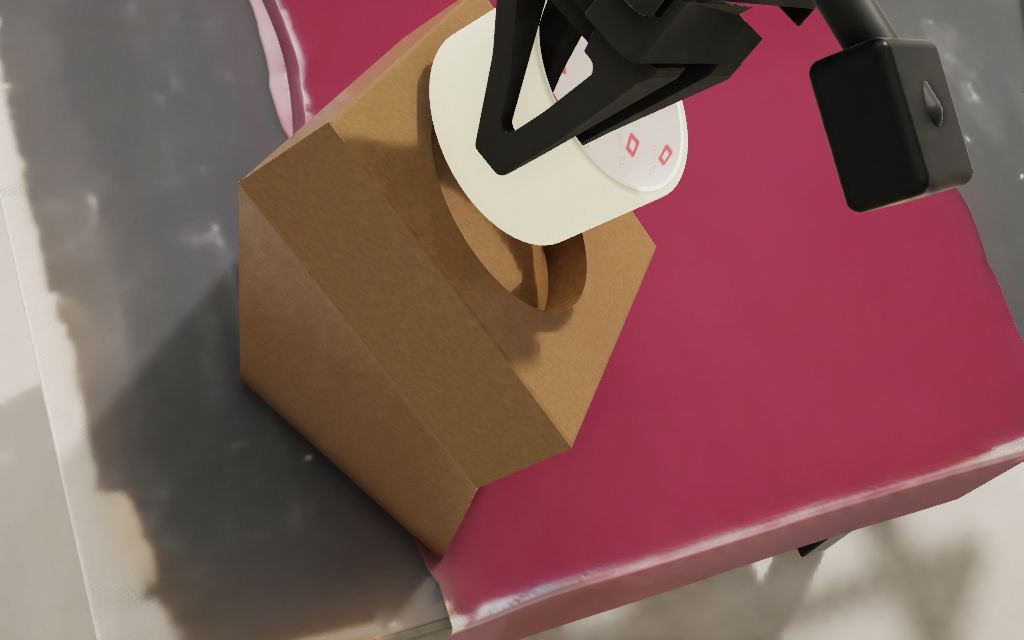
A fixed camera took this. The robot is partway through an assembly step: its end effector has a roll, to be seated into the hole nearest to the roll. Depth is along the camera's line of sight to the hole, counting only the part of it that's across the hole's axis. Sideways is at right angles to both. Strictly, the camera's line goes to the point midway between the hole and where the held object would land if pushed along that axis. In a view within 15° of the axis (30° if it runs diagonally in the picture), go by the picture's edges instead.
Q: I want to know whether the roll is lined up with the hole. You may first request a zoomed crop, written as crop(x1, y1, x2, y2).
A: crop(270, 0, 800, 530)
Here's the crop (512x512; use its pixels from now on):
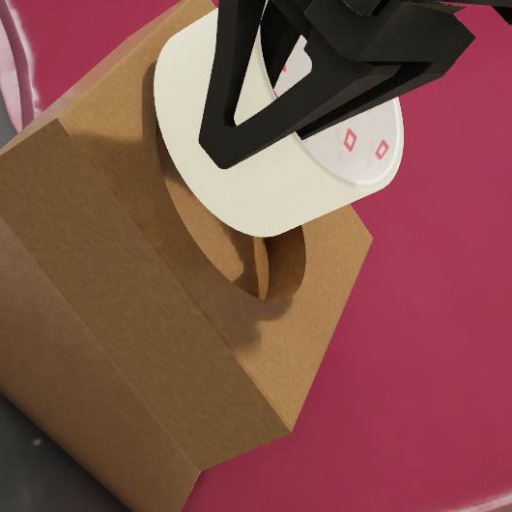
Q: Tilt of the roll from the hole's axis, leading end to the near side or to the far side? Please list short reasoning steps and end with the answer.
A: Leading end at (234, 131)
10 mm back along its center line: (254, 121)
If it were straight, that would be at (255, 119)
The difference has a component of 1.8 px to the near side
At about 1.13 px/mm, that's 1.8 / 1.13 = 1.6 mm
Its tail end leans asin(1.6 / 10) = 9° that way, so its leading end points to the far side
Answer: far side
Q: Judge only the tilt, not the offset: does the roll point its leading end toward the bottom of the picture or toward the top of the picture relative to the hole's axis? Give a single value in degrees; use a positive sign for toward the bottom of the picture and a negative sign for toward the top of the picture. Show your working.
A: Leading end at (234, 131)
10 mm back along its center line: (254, 121)
If it were straight, that would be at (255, 119)
The difference has a component of 1.3 px toward the bottom of the picture
At about 2.68 px/mm, that's 1.3 / 2.68 = 0.5 mm
Its tail end leans asin(0.5 / 10) = 3° that way, so its leading end points toward the top of the picture
Answer: -3
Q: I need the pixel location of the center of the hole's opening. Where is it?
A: (235, 193)
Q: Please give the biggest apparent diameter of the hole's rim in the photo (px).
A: 236 px
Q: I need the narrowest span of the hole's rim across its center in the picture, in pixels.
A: 109 px
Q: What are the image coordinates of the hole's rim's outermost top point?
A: (175, 90)
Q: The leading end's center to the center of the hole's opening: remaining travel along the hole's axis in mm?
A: 9.4 mm
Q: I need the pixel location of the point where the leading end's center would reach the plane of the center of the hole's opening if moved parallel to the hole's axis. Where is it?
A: (216, 143)
